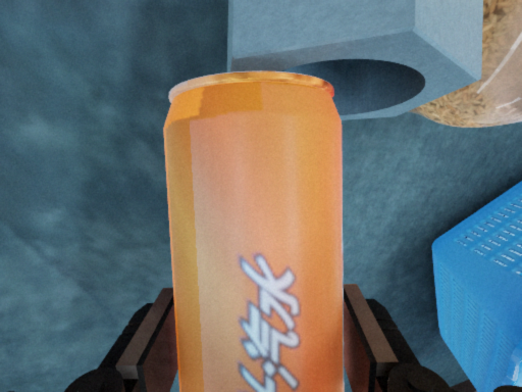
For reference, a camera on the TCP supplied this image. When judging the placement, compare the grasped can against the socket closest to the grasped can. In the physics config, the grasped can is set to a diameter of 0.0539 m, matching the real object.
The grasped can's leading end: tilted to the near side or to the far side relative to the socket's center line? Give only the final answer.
near side
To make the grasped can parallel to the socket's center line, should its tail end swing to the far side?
no
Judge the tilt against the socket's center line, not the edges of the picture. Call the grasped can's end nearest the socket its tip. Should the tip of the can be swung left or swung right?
It should be swung right.
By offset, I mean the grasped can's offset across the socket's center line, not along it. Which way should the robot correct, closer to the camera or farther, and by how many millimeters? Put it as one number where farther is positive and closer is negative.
+13 mm
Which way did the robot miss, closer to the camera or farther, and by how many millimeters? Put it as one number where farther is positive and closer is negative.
-13 mm
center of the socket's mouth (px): (335, 94)
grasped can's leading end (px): (251, 95)
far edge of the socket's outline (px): (326, 115)
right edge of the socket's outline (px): (418, 93)
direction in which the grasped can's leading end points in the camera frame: [-0.03, -1.00, -0.09]
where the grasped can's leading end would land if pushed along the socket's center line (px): (252, 81)
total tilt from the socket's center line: 6°
